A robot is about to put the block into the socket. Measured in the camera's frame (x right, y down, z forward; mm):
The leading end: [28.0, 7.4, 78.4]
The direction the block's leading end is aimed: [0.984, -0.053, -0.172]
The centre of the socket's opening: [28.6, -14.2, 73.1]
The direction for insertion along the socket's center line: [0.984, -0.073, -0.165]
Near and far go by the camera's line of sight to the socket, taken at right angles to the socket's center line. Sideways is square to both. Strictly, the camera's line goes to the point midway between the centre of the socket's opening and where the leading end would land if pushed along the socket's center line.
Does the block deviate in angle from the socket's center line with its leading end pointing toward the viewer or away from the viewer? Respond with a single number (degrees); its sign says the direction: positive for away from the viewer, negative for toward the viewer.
0
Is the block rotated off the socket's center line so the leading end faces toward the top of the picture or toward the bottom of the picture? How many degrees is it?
down, 1 degree
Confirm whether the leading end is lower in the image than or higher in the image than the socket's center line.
lower
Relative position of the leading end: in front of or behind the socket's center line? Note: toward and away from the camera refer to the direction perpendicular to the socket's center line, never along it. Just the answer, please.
behind
